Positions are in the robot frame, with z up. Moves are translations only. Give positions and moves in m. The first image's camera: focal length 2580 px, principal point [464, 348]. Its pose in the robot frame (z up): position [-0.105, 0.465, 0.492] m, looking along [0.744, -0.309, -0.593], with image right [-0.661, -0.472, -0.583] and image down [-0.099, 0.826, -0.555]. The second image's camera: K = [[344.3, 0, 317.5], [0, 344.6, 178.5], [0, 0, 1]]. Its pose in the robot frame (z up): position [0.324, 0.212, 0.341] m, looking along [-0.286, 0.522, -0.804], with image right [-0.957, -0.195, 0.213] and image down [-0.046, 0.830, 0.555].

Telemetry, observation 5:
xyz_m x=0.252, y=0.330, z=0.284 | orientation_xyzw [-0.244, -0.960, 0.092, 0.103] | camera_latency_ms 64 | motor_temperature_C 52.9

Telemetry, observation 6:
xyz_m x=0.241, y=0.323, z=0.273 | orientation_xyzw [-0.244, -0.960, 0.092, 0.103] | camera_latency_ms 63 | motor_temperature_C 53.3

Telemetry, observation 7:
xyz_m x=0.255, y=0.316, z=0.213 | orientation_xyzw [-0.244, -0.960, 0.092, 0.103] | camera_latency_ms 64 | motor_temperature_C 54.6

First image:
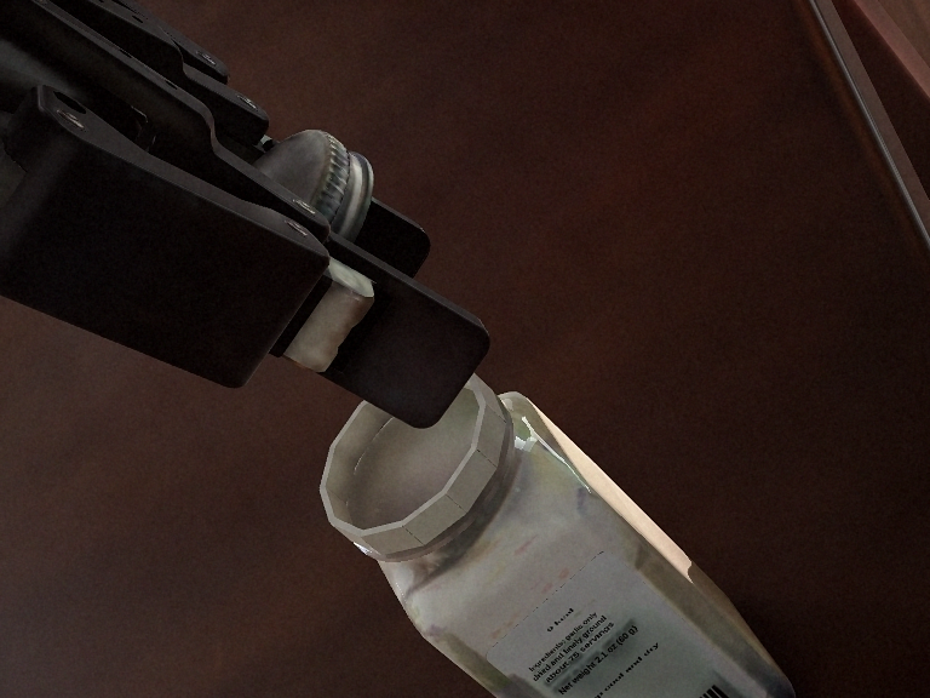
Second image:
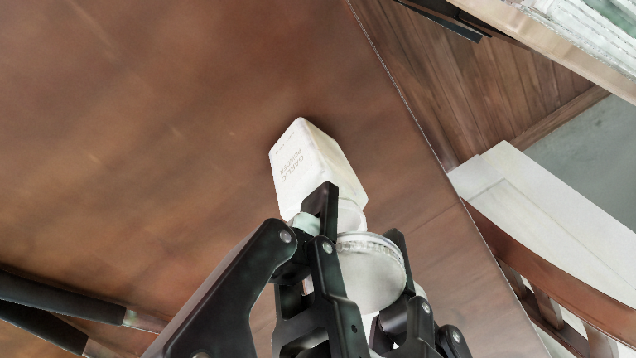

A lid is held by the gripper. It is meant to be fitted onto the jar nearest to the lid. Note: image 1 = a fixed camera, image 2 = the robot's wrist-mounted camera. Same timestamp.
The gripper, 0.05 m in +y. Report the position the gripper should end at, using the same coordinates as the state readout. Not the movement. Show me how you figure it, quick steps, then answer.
Now at x=0.255, y=0.316, z=0.213
Move by x=0.000, y=0.050, z=0.000
x: 0.255 + 0.000 = 0.255
y: 0.316 + 0.050 = 0.366
z: 0.213 + 0.000 = 0.213
Answer: x=0.255, y=0.366, z=0.213
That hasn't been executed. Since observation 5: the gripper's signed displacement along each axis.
x=0.003, y=-0.014, z=-0.071
